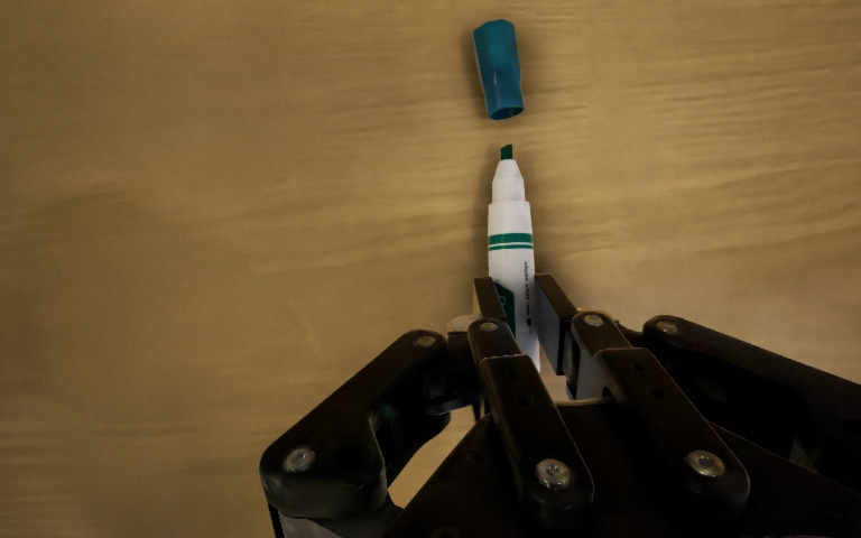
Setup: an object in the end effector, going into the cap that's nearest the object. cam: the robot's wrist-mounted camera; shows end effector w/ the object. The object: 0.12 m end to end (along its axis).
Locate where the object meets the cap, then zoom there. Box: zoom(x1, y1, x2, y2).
zoom(430, 80, 590, 240)
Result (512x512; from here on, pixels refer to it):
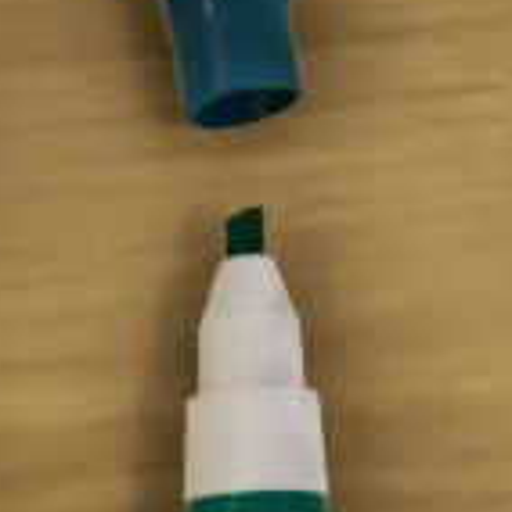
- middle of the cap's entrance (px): [243, 107]
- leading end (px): [247, 204]
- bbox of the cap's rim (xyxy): [191, 86, 297, 127]
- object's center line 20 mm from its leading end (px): [253, 363]
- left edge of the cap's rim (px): [191, 120]
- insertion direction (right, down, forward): [-0.17, -0.99, 0.00]
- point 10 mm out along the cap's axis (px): [257, 187]
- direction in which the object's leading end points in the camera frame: [-0.03, -1.00, 0.06]
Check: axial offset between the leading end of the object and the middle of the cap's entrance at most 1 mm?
no
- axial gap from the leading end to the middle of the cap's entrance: 12 mm
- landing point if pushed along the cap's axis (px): [230, 111]
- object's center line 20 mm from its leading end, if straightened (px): [274, 363]
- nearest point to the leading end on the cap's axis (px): [260, 201]
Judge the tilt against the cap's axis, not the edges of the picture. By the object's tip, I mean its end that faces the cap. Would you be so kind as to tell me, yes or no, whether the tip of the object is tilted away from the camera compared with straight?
Yes
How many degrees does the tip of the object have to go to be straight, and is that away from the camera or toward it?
5°, toward the camera
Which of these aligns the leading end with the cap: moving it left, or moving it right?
right
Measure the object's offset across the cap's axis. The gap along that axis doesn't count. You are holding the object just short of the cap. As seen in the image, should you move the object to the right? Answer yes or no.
Yes
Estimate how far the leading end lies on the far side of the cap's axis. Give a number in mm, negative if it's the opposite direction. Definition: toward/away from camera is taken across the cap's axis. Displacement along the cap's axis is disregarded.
0
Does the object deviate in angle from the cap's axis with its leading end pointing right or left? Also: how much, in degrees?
7 degrees right
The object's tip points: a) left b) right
b
